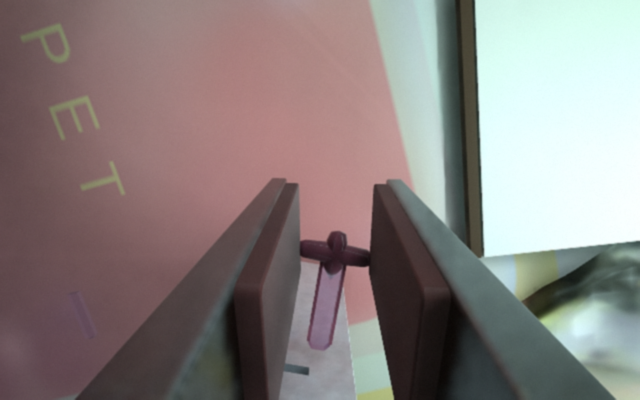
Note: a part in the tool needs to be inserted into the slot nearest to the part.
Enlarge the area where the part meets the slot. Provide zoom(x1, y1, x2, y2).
zoom(210, 200, 410, 400)
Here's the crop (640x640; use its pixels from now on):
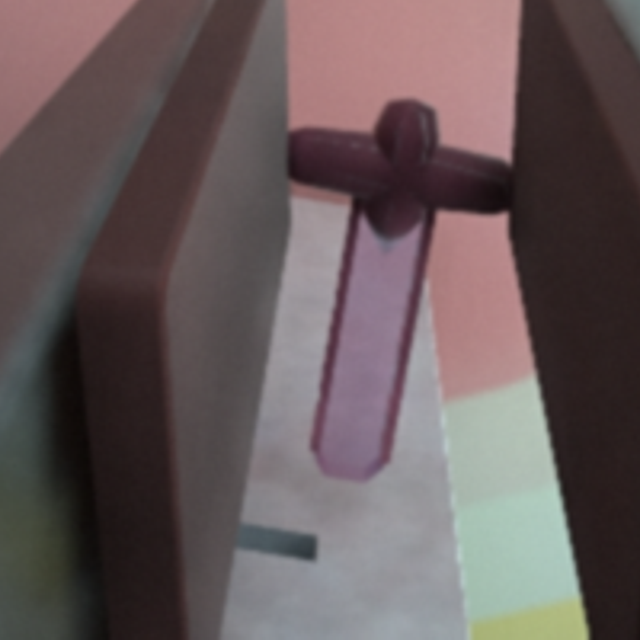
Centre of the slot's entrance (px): (271, 540)
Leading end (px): (345, 472)
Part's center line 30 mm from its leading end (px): (410, 114)
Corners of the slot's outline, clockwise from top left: (229, 520), (318, 535), (316, 561), (223, 546)
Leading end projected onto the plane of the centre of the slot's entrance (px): (336, 521)
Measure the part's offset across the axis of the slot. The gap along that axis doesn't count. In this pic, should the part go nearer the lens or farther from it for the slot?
Nearer
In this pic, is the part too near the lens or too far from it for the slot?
Too far
